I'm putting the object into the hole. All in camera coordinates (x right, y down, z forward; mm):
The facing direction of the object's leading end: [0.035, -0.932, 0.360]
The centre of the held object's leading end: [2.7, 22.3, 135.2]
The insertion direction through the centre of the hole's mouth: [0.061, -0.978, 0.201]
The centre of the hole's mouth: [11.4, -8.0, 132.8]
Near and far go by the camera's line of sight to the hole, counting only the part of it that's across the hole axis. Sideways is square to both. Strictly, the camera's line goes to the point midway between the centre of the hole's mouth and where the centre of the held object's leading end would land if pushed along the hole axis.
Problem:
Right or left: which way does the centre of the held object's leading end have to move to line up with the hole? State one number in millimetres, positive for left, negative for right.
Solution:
-7

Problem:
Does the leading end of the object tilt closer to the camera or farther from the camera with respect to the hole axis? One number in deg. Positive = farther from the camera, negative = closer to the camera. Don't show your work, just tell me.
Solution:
9

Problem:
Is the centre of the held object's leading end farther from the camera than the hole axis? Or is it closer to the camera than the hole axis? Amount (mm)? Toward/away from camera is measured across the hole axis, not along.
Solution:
farther, 8 mm

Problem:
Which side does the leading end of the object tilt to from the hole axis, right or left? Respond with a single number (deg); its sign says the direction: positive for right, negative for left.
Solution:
-2
